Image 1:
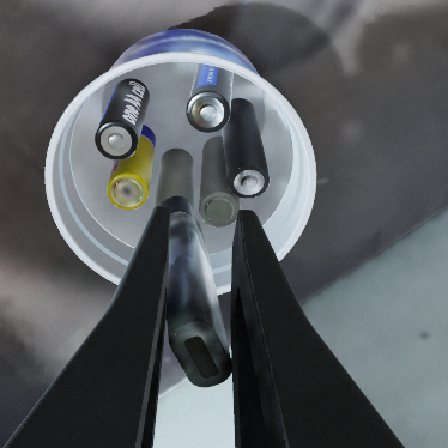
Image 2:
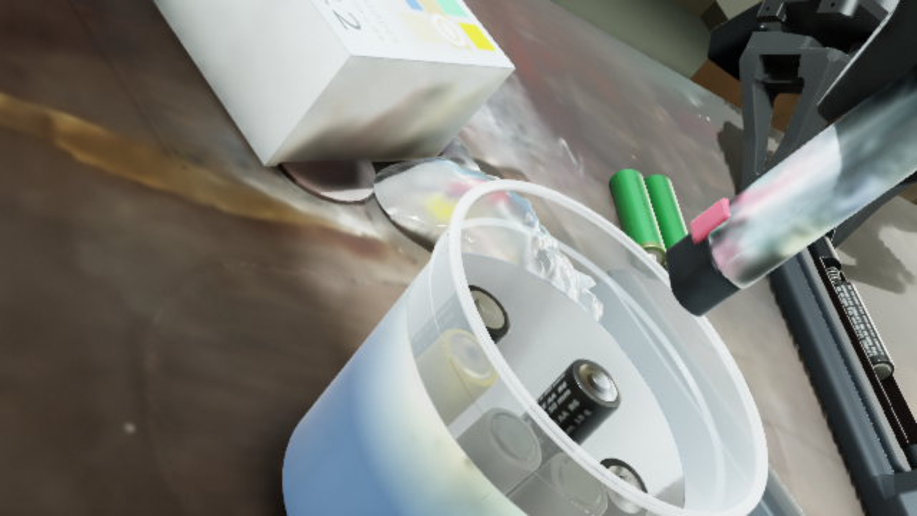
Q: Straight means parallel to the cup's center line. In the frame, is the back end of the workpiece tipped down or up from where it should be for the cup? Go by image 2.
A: down

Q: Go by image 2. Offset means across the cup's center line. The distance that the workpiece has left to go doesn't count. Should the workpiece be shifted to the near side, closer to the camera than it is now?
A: No
